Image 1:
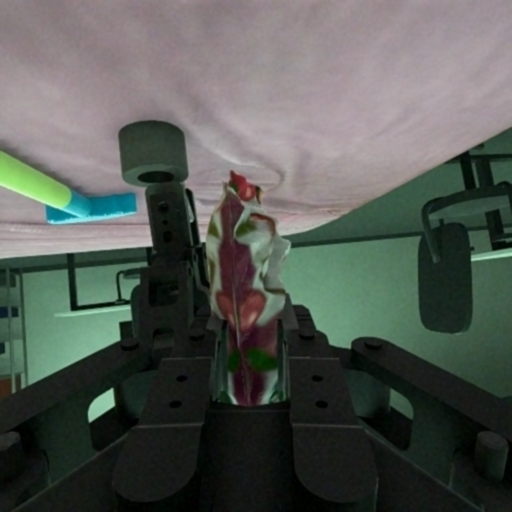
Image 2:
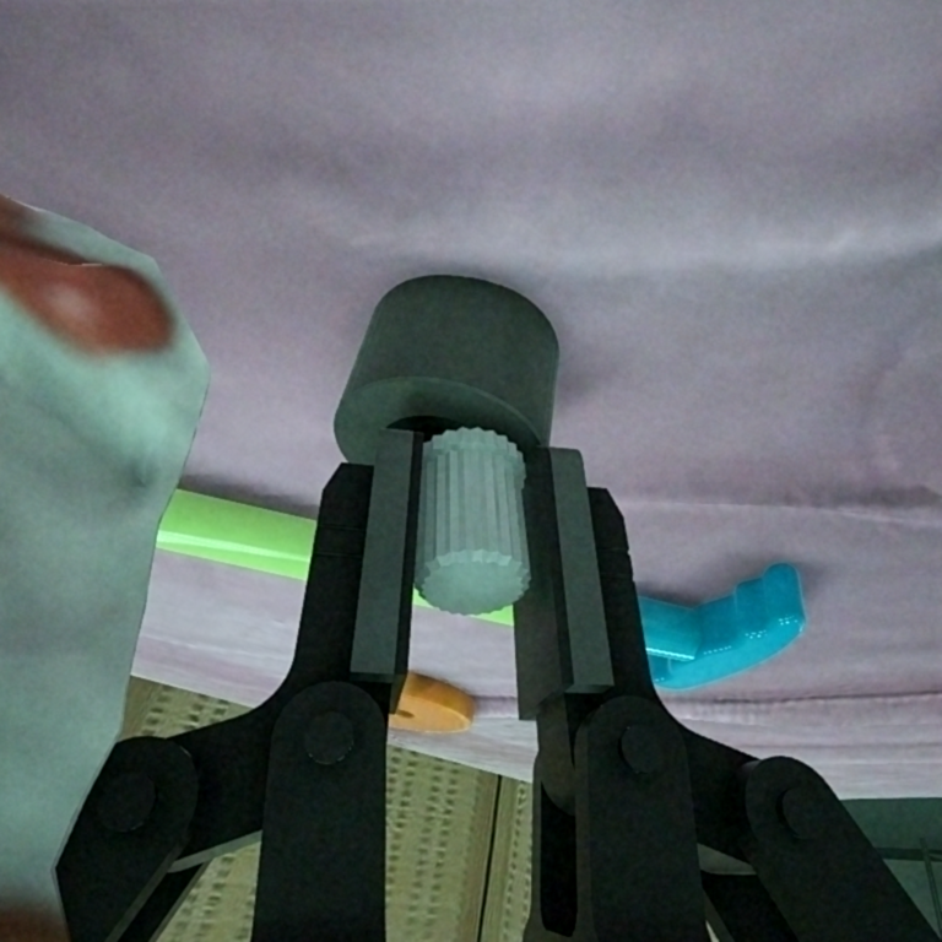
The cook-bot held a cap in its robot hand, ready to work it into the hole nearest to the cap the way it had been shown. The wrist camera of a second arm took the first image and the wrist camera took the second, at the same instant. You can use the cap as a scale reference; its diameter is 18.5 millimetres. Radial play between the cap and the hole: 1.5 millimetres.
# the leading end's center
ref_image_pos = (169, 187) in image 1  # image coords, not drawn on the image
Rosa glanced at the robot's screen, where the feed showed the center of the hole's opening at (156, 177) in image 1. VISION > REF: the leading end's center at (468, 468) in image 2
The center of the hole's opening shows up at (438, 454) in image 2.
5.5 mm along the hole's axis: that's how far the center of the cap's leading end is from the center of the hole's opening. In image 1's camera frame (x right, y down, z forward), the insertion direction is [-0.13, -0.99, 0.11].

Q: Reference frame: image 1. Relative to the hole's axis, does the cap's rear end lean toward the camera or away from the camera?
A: away
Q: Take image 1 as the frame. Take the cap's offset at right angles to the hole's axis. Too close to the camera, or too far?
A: Too far.
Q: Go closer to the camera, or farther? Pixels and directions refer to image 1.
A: Closer.
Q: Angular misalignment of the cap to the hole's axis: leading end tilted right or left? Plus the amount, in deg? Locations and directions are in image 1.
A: left, 12.5 degrees
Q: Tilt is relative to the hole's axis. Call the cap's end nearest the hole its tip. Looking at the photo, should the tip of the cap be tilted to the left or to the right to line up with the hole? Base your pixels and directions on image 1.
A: To the right.
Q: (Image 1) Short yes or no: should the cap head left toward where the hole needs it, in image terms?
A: Yes
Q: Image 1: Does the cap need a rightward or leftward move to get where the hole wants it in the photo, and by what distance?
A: Leftward, 7.3 mm
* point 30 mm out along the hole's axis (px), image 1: (161, 226)
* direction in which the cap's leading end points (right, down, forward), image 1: [-0.31, -0.95, -0.04]
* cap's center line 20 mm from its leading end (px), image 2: (471, 569)
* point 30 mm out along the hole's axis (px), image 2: (400, 613)
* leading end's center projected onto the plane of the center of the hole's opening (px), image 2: (473, 442)
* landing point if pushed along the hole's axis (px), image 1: (168, 178)
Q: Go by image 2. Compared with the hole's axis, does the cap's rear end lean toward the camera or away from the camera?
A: toward
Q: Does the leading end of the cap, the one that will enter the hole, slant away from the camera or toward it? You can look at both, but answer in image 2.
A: away
